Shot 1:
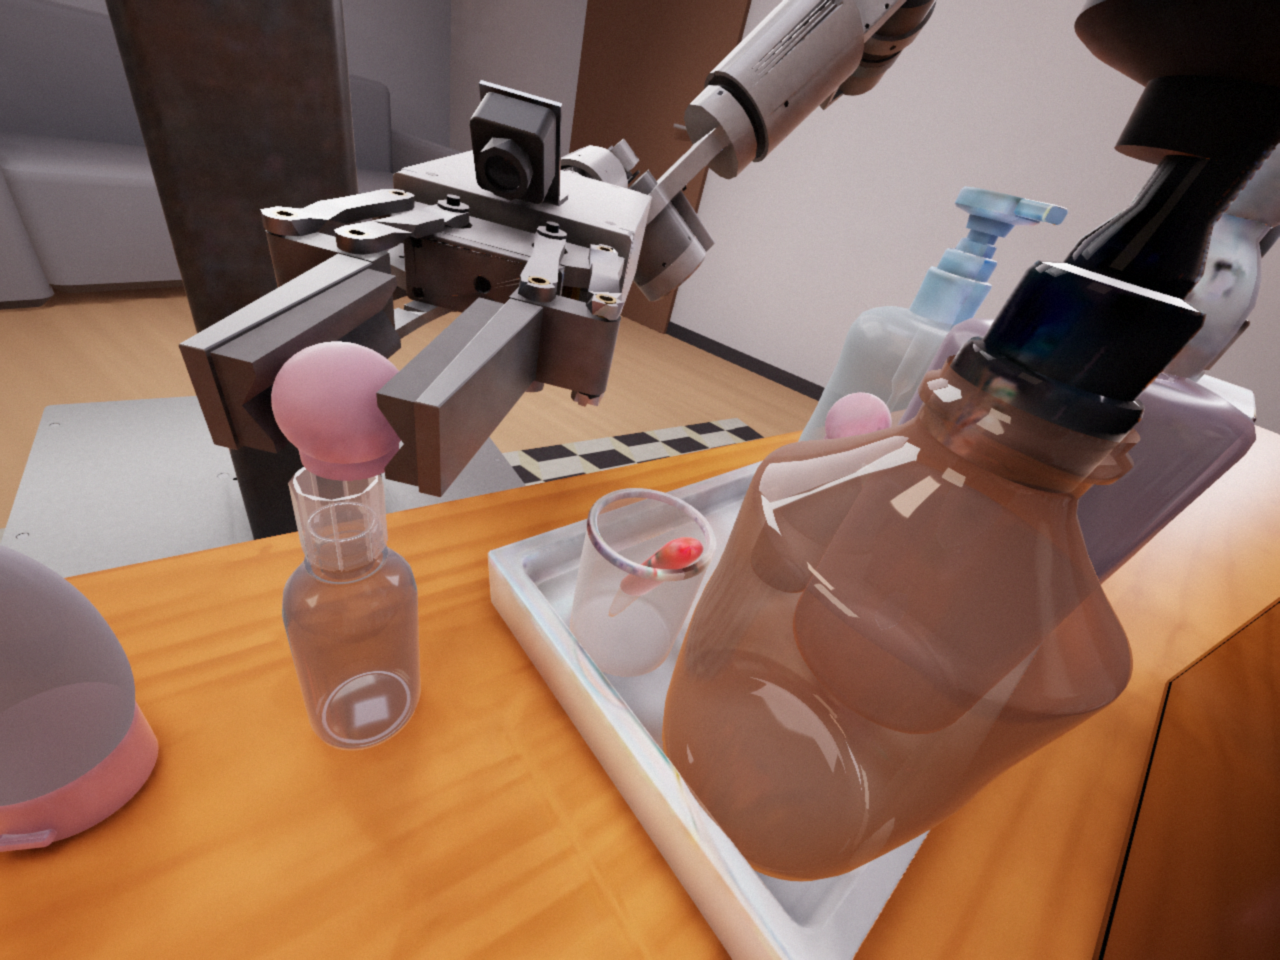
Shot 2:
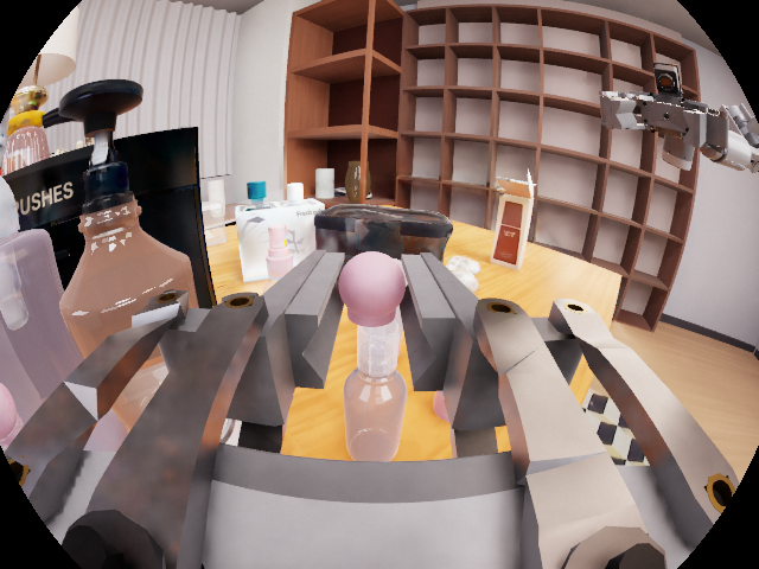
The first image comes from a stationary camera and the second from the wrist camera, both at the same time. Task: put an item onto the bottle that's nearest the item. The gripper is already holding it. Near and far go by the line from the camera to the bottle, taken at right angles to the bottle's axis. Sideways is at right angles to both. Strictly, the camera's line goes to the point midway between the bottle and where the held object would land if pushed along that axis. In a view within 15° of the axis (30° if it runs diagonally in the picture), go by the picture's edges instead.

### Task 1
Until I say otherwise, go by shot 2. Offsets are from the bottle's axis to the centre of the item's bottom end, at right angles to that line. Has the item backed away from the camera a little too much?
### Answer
No
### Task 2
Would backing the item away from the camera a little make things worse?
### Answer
No
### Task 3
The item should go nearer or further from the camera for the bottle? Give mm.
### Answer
Further, 1.7 mm.
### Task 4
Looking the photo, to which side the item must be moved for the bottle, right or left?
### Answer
Right
